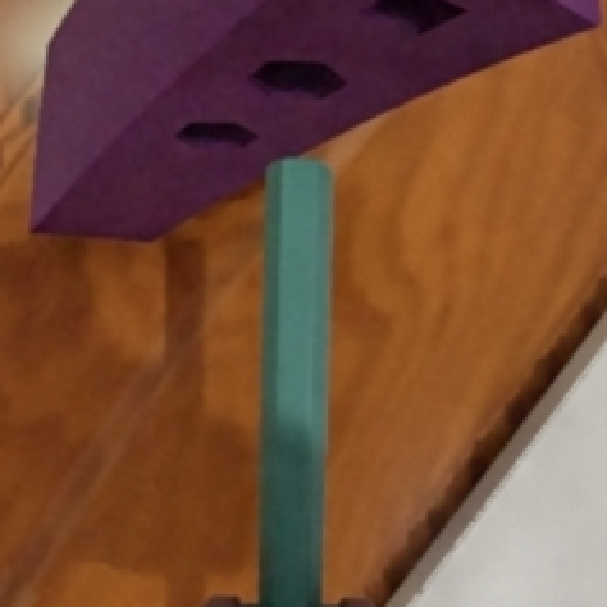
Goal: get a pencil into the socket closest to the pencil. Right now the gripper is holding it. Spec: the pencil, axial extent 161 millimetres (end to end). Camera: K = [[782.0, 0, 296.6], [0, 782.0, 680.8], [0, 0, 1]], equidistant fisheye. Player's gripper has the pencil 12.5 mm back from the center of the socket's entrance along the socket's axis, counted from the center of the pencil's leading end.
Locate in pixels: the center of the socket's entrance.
(296, 80)
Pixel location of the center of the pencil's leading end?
(299, 166)
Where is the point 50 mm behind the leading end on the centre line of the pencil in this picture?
(291, 529)
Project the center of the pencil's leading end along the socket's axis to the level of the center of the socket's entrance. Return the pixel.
(302, 87)
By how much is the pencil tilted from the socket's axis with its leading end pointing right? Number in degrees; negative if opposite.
-1
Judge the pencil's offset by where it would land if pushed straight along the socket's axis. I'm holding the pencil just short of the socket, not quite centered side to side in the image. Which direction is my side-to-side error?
Rightward.
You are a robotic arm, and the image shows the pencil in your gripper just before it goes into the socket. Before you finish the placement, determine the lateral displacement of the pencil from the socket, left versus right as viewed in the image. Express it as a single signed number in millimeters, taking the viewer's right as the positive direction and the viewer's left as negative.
+0.8 mm
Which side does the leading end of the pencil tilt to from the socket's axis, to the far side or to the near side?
near side
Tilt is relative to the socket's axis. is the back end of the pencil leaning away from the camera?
yes
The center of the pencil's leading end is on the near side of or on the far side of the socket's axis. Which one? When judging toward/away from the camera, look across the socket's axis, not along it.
far side
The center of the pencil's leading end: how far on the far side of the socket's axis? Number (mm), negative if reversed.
+2.1
